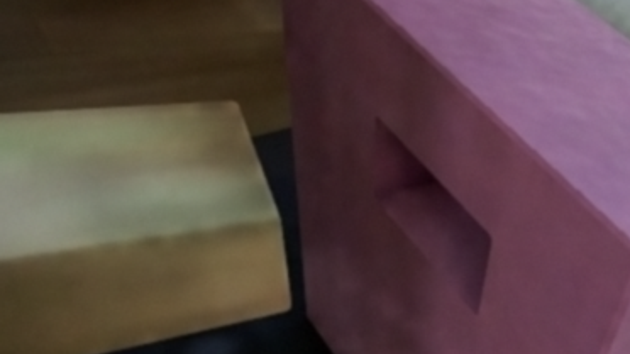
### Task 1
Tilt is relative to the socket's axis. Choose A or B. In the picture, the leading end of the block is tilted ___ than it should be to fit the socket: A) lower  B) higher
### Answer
A
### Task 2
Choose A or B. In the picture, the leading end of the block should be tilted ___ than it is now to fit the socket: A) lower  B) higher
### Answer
B
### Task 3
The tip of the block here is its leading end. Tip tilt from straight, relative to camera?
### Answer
9° toward the camera.
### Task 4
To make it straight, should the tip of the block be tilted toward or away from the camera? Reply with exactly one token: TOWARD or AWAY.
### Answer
AWAY
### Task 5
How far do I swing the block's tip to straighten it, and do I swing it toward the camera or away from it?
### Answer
9°, away from the camera
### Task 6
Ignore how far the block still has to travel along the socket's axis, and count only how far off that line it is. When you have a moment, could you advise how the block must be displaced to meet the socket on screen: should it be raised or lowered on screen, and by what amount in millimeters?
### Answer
Lowered, 7.4 mm
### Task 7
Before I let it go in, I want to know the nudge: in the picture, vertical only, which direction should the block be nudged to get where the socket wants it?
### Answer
Down
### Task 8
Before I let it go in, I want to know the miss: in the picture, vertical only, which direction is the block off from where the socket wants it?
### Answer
Up
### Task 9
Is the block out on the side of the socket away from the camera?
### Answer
Yes
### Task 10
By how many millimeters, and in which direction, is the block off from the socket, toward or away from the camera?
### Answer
7.5 mm away from the camera
